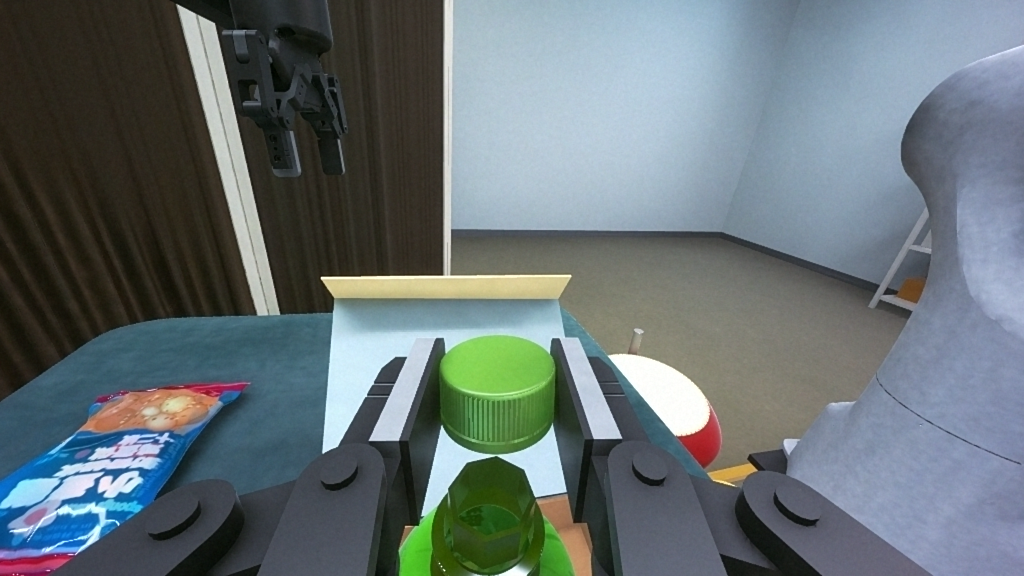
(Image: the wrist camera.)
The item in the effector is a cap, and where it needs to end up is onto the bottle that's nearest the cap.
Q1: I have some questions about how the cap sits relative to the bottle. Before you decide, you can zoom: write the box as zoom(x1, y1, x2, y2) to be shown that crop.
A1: zoom(310, 246, 640, 576)
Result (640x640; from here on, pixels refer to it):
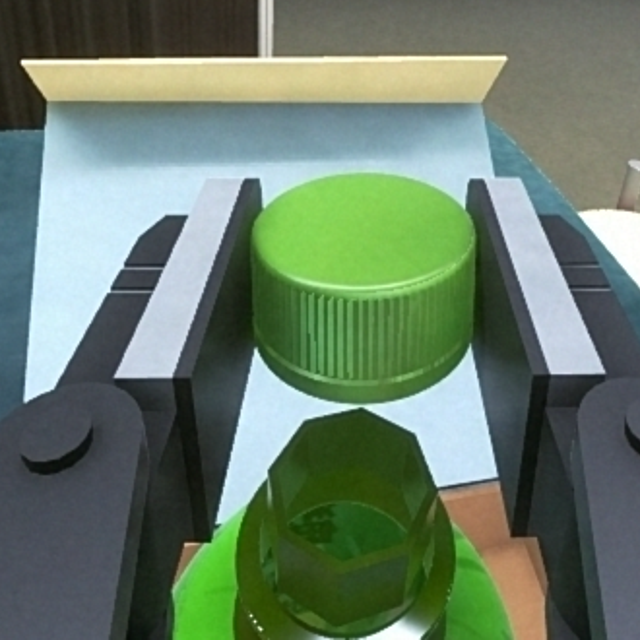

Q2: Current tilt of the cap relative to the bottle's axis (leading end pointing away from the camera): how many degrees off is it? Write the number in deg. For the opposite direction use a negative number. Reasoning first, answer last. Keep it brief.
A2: If it were straight, the cap would be seen about 46° from end-on
It's seen about 50° from end-on
Its upper end leans 50 - 46 = 4° further from the camera, so its leading end points nearer to the camera
Answer: -4

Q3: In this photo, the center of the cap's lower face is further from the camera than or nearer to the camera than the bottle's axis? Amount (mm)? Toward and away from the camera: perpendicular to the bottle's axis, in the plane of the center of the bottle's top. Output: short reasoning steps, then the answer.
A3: Leading end at (364, 319), bottle at (352, 480)
Gap along the axis ≈ 24.2 mm
Pushed straight on, it lands at (353, 438)
Its miss has a component of 42.6 px further from the camera
Scale that way ≈ 6.24 px/mm
Offset = 42.6 / 6.24 = 6.8 mm
Answer: 6.8 mm further

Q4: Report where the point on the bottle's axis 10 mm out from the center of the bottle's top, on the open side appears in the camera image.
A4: (357, 433)

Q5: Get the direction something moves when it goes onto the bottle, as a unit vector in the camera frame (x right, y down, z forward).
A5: [-0.08, 0.91, 0.41]

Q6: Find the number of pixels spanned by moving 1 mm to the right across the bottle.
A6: 6.9

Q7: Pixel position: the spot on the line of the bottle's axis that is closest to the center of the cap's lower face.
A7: (363, 358)

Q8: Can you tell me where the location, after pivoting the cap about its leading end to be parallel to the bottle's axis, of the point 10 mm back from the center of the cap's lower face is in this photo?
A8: (369, 262)
